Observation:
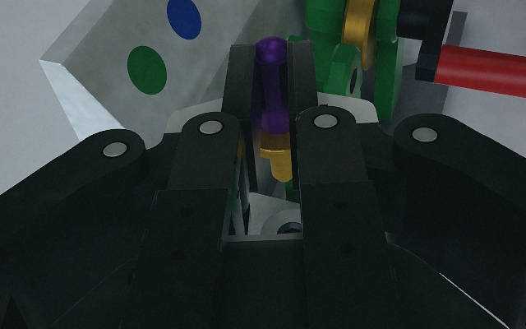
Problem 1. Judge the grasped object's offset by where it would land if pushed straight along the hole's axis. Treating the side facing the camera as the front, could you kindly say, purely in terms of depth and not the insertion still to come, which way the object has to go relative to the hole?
Toward the back
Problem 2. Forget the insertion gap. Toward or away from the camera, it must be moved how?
Away from the camera
